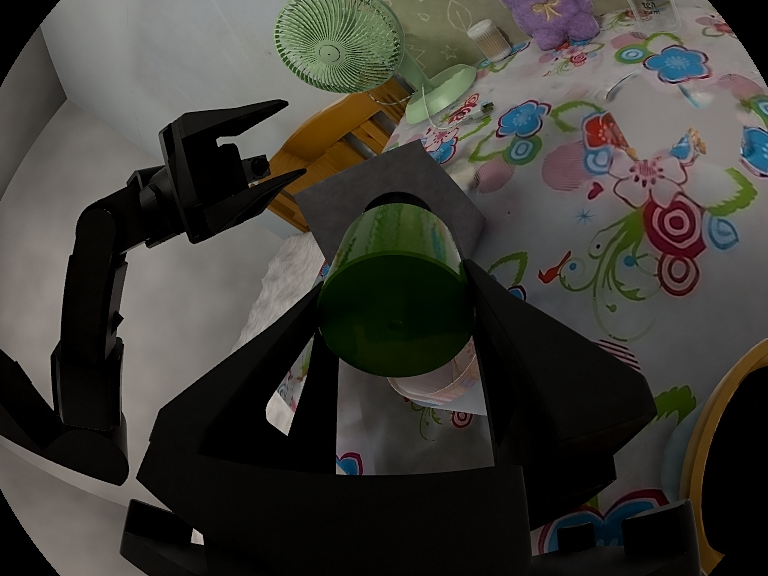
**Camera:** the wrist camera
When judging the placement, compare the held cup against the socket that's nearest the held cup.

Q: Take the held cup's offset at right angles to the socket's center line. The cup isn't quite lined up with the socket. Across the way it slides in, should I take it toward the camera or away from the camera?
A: away

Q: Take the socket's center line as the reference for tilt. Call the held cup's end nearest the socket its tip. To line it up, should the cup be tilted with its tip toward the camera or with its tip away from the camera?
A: Tilt it 5.4° with its tip away from the camera.

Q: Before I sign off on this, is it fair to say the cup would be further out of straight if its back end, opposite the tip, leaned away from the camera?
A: Yes
